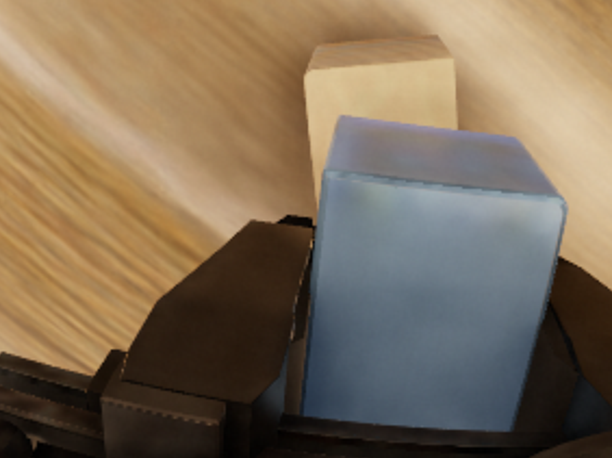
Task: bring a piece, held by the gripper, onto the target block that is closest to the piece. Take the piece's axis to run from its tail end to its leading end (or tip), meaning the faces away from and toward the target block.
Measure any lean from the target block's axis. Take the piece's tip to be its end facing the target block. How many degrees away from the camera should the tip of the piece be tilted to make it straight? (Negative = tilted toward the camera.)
-2°

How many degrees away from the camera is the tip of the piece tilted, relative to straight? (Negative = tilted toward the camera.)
2°

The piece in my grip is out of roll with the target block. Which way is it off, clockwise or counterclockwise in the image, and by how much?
Clockwise, by 11°.

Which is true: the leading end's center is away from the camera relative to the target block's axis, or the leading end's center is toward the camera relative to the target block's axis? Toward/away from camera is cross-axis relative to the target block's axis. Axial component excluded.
away

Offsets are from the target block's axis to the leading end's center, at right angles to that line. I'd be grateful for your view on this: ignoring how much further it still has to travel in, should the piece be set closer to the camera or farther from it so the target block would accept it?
closer

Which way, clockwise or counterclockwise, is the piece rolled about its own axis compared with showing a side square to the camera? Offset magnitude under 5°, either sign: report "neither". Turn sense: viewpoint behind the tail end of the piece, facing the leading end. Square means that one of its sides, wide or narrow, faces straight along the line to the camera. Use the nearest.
clockwise

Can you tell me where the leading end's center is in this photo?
[406, 293]

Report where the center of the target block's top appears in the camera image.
[389, 208]

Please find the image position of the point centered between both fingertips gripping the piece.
[408, 301]

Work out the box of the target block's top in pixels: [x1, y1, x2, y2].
[301, 56, 465, 337]

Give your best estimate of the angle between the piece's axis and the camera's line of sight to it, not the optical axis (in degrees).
28°

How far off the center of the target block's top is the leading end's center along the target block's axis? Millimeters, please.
26.2 mm

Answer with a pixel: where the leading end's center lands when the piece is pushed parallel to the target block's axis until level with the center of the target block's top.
[399, 230]

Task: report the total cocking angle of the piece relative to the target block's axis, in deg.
3°
